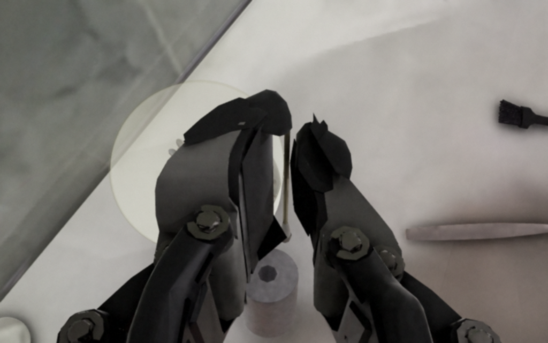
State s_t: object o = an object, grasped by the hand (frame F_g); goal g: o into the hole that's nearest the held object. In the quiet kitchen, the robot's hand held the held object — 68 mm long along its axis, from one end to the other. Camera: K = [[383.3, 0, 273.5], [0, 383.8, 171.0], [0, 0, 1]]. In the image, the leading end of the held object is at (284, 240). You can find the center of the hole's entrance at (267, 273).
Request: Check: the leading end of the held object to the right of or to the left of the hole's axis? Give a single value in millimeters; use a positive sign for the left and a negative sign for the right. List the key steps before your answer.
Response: Leading end at (284, 240), hole at (267, 273)
Gap along the axis ≈ 11.8 mm
Pushed straight in, it lands at (284, 255)
Its miss has a component of 17.2 px to the right
Scale that way ≈ 2.17 px/mm
Offset = 17.2 / 2.17 = 7.9 mm
Answer: -7.9
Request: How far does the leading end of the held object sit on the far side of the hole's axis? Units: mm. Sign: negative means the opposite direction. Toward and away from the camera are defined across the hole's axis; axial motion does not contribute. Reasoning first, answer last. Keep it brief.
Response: Leading end at (284, 240), hole at (267, 273)
Gap along the axis ≈ 11.8 mm
Pushed straight in, it lands at (284, 255)
Its miss has a component of 18.2 px further from the camera
Scale that way ≈ 1.91 px/mm
Offset = 18.2 / 1.91 = 9.5 mm
Answer: 9.5
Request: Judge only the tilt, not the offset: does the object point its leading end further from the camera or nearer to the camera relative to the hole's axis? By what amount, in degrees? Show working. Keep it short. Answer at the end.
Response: Leading end at (284, 240)
50 mm back along its center line: (286, 157)
If it were straight, that would be at (286, 158)
The difference has a component of 1.4 px further from the camera
At about 1.92 px/mm, that's 1.4 / 1.92 = 0.7 mm
Its tail end leans asin(0.7 / 50) = 1° that way, so its leading end points nearer to the camera
Answer: 1° nearer
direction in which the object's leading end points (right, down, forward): [0.01, 0.72, 0.70]
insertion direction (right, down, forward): [0.01, 0.71, 0.71]
